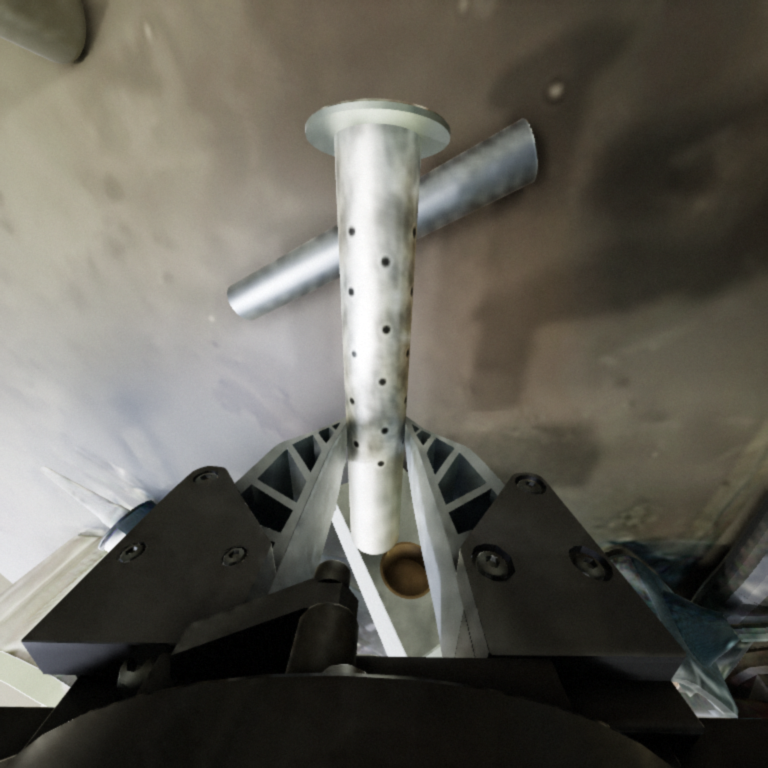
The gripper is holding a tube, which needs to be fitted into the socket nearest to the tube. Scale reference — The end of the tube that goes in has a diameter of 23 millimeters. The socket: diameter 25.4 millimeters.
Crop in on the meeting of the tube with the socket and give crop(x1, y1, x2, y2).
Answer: crop(230, 400, 530, 700)
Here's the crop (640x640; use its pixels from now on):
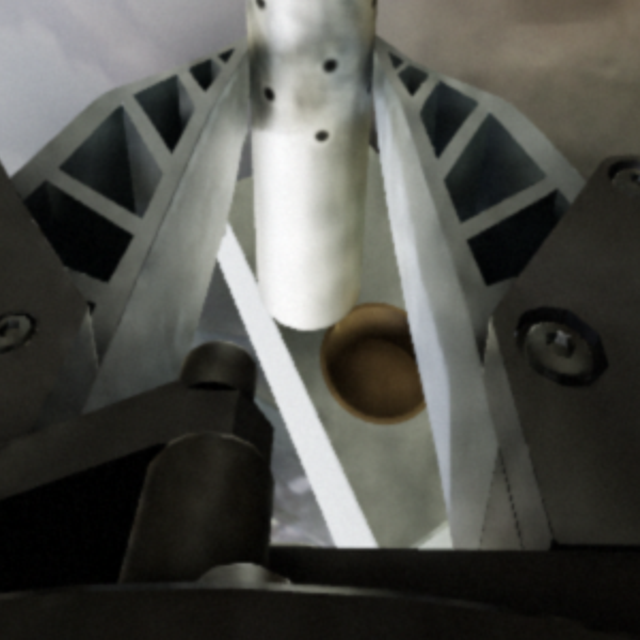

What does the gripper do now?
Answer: Shift the tube 17.3 mm right and 2.2 mm towards the camera. Then push it straight in.
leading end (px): (309, 281)
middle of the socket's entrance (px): (379, 358)
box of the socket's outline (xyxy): [325, 307, 433, 418]
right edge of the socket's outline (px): (434, 365)
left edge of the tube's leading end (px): (259, 276)
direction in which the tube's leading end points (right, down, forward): [-0.02, 0.91, 0.41]
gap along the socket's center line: 20.8 mm
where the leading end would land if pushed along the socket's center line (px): (307, 339)
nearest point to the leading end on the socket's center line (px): (386, 300)
